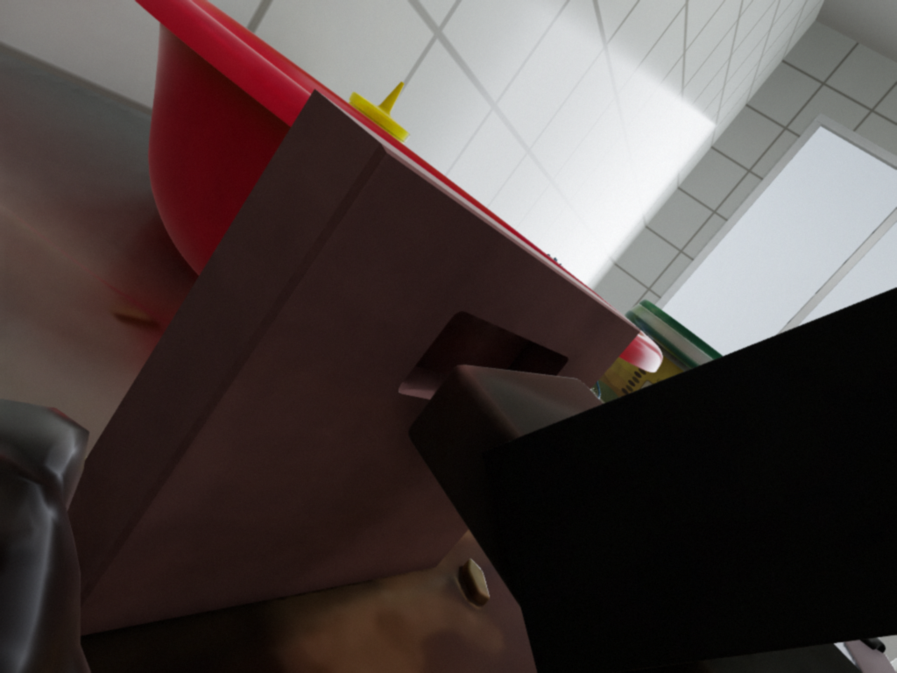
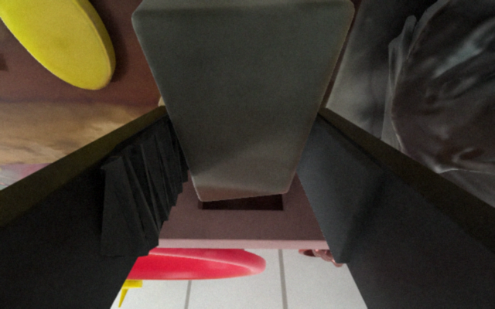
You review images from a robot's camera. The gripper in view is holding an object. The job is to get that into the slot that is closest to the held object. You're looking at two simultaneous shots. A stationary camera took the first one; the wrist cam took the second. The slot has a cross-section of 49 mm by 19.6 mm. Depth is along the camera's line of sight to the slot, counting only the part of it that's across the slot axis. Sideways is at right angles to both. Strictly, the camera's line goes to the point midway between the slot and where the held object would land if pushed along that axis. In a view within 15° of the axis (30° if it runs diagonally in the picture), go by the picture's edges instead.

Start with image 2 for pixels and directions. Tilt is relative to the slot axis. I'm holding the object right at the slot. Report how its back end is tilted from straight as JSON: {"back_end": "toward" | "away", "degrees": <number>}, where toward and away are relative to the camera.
{"back_end": "away", "degrees": 3}

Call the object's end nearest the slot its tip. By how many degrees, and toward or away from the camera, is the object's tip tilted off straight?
3 degrees, toward the camera.

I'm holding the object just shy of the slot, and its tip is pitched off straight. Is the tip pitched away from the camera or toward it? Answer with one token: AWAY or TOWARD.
TOWARD

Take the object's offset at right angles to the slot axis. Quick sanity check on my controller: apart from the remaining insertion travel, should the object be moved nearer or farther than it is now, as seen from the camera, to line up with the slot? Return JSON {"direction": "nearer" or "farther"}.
{"direction": "nearer"}

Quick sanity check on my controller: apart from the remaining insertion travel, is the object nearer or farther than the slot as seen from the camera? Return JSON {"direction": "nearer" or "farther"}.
{"direction": "farther"}

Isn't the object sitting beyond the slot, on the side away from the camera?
Yes

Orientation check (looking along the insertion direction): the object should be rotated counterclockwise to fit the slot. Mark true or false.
False
